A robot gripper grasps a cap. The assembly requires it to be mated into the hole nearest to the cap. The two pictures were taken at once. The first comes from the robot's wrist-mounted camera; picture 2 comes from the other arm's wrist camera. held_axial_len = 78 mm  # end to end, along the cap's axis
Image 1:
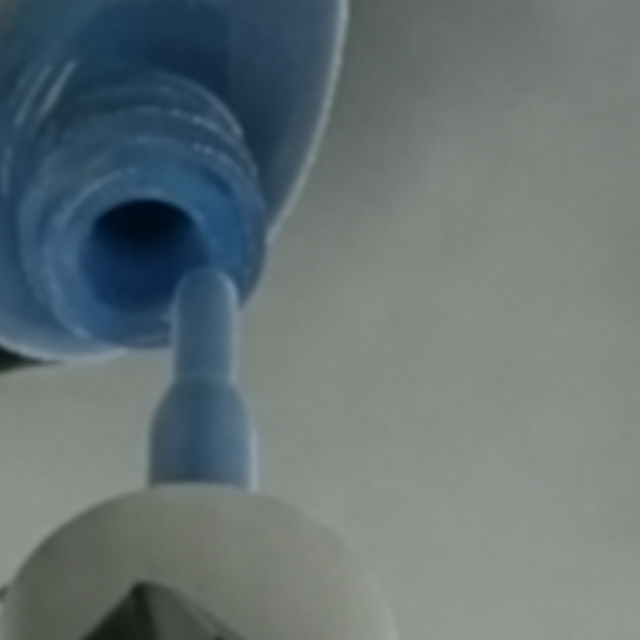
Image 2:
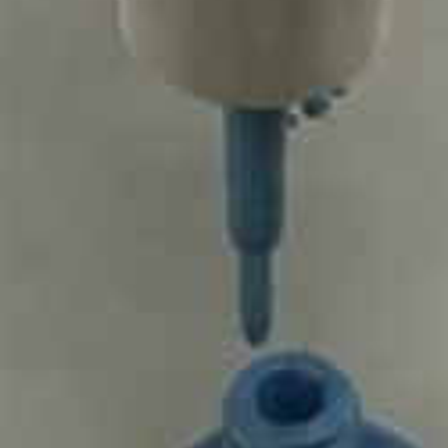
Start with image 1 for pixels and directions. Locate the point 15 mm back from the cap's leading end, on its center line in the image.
x=201, y=427
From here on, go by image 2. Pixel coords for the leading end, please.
x=255, y=340
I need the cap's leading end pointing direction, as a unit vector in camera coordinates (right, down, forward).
[-0.03, 0.54, 0.84]
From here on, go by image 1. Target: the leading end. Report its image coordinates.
x=205, y=279
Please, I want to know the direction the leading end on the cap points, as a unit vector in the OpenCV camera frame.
[-0.03, -0.53, 0.85]
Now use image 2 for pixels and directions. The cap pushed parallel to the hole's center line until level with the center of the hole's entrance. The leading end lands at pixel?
x=258, y=382
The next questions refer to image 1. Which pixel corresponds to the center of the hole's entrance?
x=145, y=257
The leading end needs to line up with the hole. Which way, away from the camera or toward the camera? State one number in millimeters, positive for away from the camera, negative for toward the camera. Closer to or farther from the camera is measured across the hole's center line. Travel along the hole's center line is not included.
1
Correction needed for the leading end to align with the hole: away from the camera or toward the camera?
away
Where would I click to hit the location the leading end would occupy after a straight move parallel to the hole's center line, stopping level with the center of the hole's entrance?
x=199, y=228
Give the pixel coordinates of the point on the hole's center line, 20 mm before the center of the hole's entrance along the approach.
x=162, y=447
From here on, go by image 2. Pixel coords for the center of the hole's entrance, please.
x=290, y=395
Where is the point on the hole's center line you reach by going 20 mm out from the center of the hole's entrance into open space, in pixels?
x=283, y=237
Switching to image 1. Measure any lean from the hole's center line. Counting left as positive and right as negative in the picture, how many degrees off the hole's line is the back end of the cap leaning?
4°
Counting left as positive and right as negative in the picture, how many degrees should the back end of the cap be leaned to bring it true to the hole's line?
-4°
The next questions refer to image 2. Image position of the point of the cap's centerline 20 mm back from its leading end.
x=255, y=176
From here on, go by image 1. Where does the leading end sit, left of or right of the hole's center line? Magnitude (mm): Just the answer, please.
3 mm right
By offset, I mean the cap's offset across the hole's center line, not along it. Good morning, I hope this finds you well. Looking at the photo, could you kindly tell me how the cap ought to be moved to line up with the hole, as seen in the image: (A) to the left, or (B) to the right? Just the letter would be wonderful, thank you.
A
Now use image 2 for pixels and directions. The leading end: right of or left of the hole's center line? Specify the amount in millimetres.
3 mm left
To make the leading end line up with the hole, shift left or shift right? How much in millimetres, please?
3 mm right
